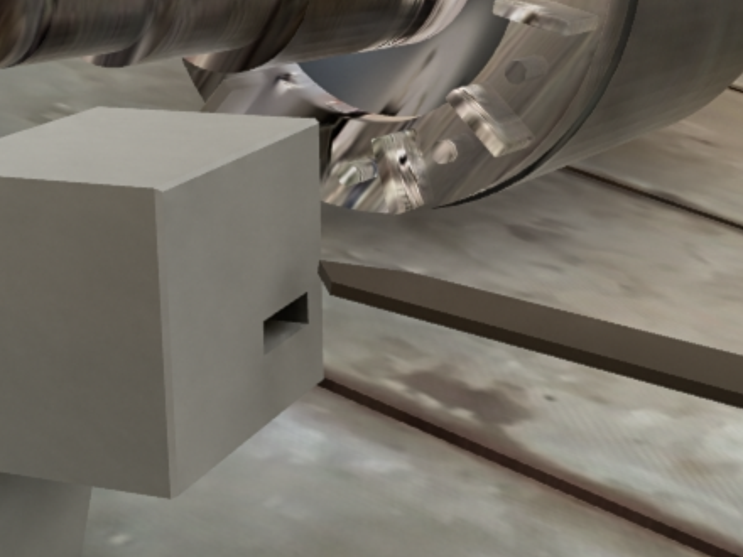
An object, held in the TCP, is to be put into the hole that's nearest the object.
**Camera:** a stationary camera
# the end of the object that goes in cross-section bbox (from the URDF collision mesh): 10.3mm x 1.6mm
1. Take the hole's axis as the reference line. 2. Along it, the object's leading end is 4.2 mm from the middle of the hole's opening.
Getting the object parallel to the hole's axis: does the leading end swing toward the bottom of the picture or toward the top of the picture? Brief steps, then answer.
Leading end at (315, 268)
30 mm back along its center line: (569, 335)
If it were straight, that would be at (574, 292)
The difference has a component of 42.7 px toward the bottom of the picture
At about 9.31 px/mm, that's 42.7 / 9.31 = 4.6 mm
Its tail end leans asin(4.6 / 30) = 9° that way, so its leading end points toward the top of the picture
=> Down
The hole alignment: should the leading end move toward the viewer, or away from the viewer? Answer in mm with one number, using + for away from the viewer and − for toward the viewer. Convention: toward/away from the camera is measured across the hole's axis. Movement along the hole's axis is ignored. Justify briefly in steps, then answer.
Leading end at (315, 268), hole at (286, 322)
Gap along the axis ≈ 4.2 mm
Pushed straight in, it lands at (281, 265)
Its miss has a component of 10.3 px toward the viewer
Scale that way ≈ 3.45 px/mm
Offset = 10.3 / 3.45 = 3.0 mm
=> 3.0
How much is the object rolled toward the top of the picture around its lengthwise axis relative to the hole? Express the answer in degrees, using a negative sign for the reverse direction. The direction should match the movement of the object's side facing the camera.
1
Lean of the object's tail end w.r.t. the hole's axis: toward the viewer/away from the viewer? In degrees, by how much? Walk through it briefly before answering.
If it were straight, the object would be seen about 67° from end-on
It's seen about 71° from end-on
Its tail end leans 71 - 67 = 4° away from the viewer, so its leading end points toward the viewer
=> Away, 4 degrees
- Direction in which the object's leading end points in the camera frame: [-0.91, -0.26, 0.31]
